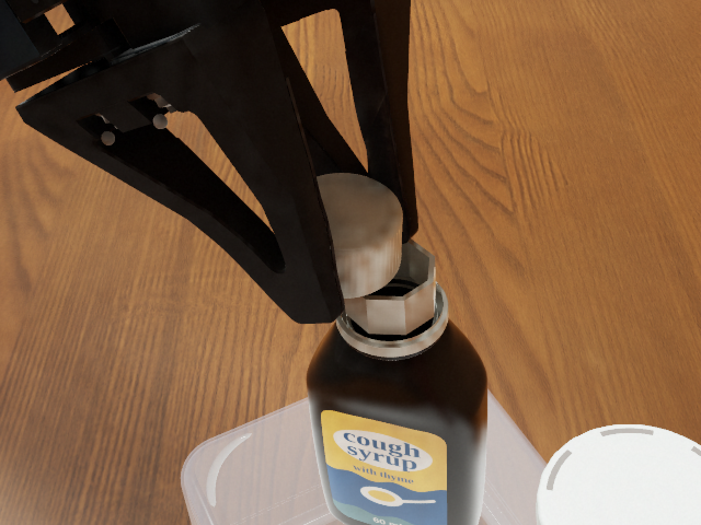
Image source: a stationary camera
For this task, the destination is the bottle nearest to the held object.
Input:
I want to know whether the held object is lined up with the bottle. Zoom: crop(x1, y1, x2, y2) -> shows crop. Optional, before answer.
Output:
crop(140, 60, 480, 400)
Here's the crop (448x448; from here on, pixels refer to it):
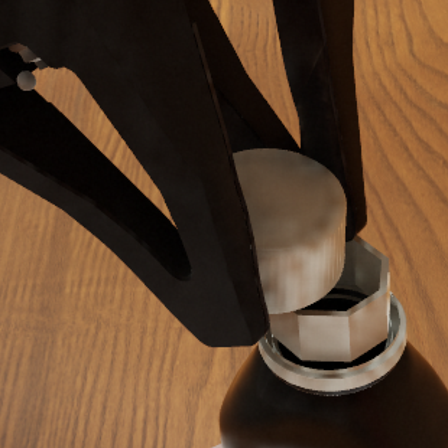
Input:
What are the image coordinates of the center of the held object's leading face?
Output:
(266, 257)
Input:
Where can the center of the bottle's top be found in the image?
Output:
(328, 273)
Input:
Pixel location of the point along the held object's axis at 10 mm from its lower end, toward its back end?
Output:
(266, 219)
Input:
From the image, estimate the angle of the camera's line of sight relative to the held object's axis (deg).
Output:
45
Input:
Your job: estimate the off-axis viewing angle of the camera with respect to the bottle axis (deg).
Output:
47
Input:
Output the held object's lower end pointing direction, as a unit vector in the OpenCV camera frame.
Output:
[-0.02, 0.70, 0.71]
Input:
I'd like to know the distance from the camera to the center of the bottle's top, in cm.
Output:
24.6 cm
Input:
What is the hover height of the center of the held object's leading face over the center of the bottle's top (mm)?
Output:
3.9
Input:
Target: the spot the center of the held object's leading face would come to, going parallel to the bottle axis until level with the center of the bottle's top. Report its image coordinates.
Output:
(267, 271)
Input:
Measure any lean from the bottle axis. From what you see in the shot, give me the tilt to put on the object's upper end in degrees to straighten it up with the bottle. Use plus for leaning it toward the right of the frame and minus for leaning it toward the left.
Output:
-5°
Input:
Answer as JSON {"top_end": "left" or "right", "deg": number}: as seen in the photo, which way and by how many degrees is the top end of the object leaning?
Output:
{"top_end": "right", "deg": 5}
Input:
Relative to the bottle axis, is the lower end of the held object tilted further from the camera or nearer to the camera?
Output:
Further
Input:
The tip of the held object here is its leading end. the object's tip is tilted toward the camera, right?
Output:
no
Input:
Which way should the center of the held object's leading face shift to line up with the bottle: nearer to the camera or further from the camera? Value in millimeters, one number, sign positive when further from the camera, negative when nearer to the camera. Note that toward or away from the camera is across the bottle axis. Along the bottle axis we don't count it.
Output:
-2.0
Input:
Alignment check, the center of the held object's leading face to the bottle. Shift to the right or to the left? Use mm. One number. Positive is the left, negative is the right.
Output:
-11.5
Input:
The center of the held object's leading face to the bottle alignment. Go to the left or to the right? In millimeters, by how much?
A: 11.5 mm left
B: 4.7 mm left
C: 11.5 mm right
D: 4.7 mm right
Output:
C
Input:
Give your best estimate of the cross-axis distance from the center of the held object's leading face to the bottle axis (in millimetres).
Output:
11.7
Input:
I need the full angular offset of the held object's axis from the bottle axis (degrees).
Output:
6
